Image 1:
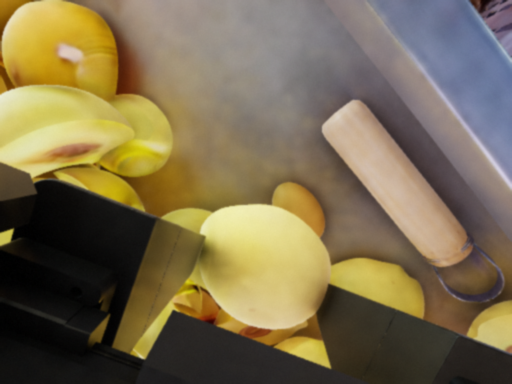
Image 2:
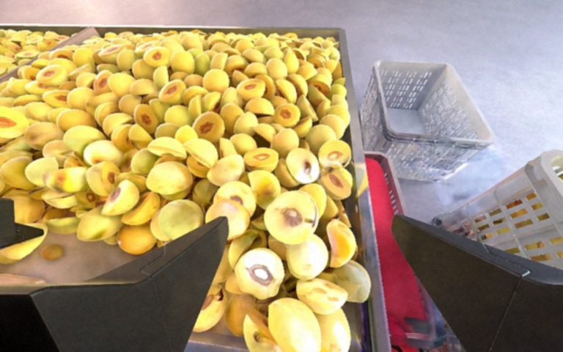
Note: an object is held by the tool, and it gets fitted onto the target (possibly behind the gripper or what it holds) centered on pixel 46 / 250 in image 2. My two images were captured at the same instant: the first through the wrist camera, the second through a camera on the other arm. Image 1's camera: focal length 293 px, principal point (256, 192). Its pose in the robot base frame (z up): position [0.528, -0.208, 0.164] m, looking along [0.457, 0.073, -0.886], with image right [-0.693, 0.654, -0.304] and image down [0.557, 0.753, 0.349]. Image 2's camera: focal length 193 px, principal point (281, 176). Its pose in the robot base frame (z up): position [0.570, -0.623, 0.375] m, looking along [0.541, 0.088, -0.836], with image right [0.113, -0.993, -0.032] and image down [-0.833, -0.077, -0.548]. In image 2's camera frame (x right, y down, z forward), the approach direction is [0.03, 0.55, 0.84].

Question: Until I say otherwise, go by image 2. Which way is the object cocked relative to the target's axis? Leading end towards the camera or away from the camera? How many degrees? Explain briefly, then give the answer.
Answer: If it were straight, the object would be seen about 54° from end-on
It's seen about 68° from end-on
Its back end leans 68 - 54 = 14° away from the camera, so its leading end points towards the camera
Answer: Towards, 14°
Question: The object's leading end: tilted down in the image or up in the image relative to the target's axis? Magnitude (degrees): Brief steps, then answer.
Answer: Leading end at (30, 240)
10 mm back along its center line: (22, 238)
If it were straight, that would be at (23, 239)
The difference has a component of 0.1 px up in the image
At about 0.8 px/mm, that's 0.1 / 0.8 = 0.1 mm
Its back end leans asin(0.1 / 10) = 1° that way, so its leading end points down in the image
Answer: Down, 1°
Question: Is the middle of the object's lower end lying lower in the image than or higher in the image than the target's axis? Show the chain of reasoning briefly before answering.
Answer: Leading end at (30, 240), target at (46, 250)
Gap along the axis ≈ 35.2 mm
Pushed straight on, it lands at (51, 245)
Its miss has a component of 6.3 px up in the image
Scale that way ≈ 0.7 px/mm
Offset = 6.3 / 0.7 = 9.0 mm
Answer: Higher
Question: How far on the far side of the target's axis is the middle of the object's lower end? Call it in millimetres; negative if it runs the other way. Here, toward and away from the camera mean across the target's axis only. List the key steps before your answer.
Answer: Image 2: leading end at (30, 240), target at (46, 250)
Image 1: leading end at (264, 260), target at (293, 221)
Let g be the gap along the axis, d the offset away from image 2's camera, and s the offset downward in image 2
s ≈ -8.9 mm
In image 2 it looks 26.9 mm out along the axis: 0.78 g + 0.62 d + 0.01 s = 26.9
In image 1 it looks -5.8 mm across the axis (right is positive): 0.84 d + 0.55 s = -5.8
Solving: g = 35.5 mm, d = -1.1 mm
Answer: -1.1
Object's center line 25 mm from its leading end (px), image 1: (256, 304)
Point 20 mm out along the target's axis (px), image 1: (286, 238)
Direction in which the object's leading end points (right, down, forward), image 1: [0.15, -0.54, 0.83]
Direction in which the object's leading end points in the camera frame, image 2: [0.27, 0.57, 0.77]
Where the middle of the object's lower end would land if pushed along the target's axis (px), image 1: (280, 227)
